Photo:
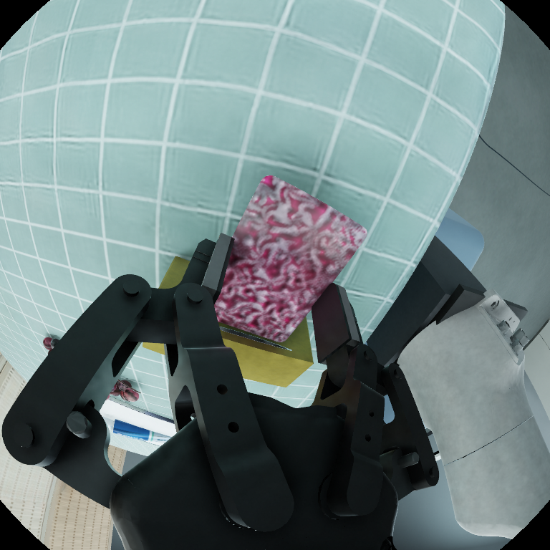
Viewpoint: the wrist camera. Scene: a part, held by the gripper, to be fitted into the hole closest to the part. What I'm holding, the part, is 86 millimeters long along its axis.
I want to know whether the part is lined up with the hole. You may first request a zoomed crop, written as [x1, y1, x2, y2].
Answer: [150, 200, 370, 420]
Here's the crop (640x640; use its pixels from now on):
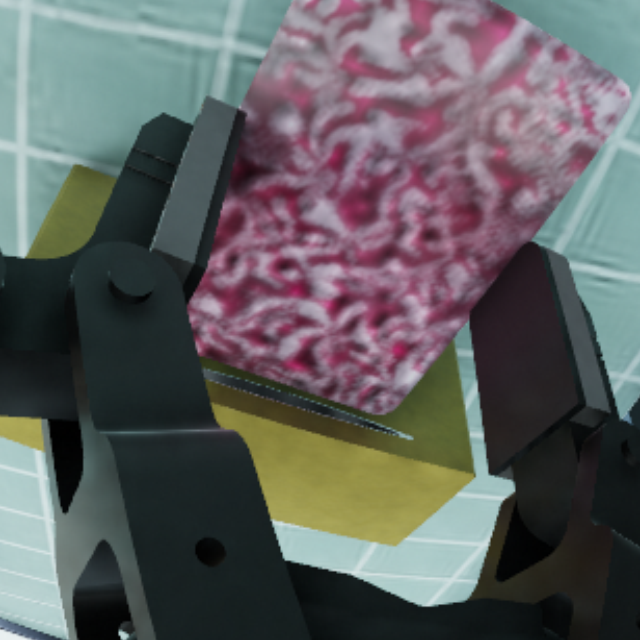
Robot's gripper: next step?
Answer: Tilt the part's tail end 4° toward the viewer, pivoting on its leading end. Shift the part 3.4 mm to the right. Then slide it straight in.
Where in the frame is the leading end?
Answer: (266, 378)
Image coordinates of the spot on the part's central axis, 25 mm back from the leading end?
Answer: (320, 295)
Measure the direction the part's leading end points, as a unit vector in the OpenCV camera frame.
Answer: [-0.47, 0.75, 0.47]
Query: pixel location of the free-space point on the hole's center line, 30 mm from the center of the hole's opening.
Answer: (338, 301)
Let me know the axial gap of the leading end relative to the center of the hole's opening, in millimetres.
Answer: 2.2 mm
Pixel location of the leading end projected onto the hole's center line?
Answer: (279, 389)
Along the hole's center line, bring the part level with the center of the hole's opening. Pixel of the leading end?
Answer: (262, 385)
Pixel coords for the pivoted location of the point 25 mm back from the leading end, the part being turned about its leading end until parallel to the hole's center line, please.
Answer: (316, 299)
